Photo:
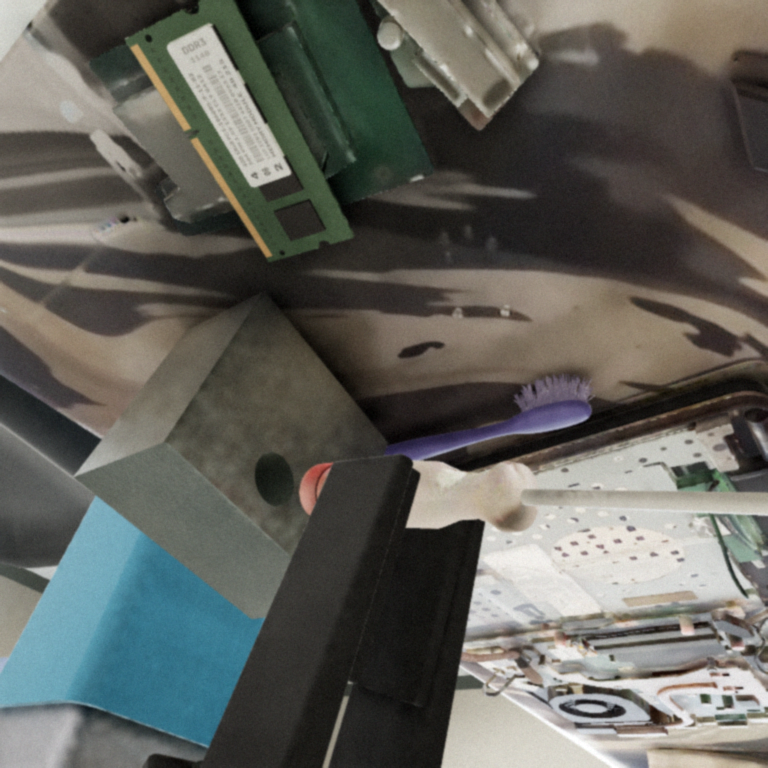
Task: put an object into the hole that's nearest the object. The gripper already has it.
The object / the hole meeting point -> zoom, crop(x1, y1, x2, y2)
crop(190, 360, 560, 730)
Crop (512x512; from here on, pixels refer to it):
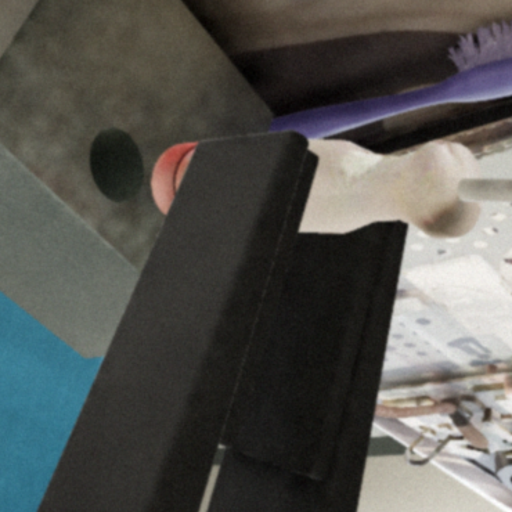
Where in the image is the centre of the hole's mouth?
(117, 164)
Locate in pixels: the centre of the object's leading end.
(180, 181)
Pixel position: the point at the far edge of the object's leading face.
(210, 174)
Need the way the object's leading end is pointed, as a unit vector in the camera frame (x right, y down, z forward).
[-0.63, 0.12, 0.77]
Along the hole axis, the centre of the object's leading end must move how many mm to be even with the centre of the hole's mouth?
25 mm
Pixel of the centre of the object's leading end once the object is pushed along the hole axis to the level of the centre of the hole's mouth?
(90, 205)
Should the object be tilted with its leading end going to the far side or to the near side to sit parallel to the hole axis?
Near side
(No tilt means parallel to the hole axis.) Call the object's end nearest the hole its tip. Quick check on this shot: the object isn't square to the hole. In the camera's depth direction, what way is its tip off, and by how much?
Away from the camera, 20°
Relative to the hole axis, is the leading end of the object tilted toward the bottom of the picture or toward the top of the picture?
Up
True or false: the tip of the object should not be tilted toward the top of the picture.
True
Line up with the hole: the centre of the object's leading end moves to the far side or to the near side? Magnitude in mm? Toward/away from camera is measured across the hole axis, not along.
11 mm to the far side
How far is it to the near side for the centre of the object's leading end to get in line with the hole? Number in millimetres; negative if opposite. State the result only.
-11
